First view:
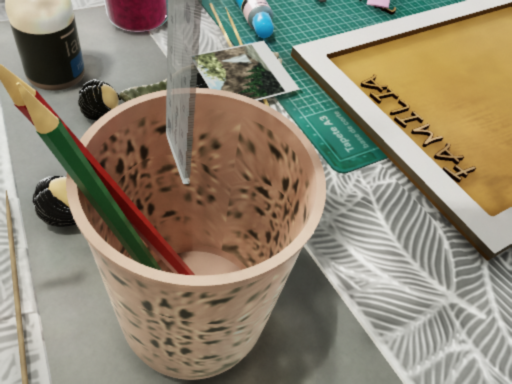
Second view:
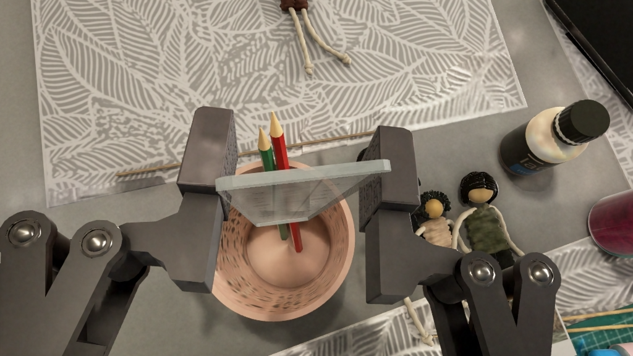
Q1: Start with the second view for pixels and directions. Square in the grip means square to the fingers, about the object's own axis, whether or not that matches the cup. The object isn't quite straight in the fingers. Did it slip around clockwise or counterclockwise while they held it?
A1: It slipped around counterclockwise, 12 degrees.

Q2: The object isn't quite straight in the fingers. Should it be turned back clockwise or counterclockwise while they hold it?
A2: It should be turned back clockwise, 12 degrees.

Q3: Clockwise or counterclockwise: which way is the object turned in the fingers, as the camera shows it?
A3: counterclockwise

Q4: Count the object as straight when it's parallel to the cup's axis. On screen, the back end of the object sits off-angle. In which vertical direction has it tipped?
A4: Down

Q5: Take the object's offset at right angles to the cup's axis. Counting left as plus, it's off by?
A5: -4 mm

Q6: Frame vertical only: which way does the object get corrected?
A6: Toward the bottom

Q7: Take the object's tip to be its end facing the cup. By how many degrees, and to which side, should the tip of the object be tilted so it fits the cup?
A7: 6° to the right

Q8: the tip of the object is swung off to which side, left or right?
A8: left
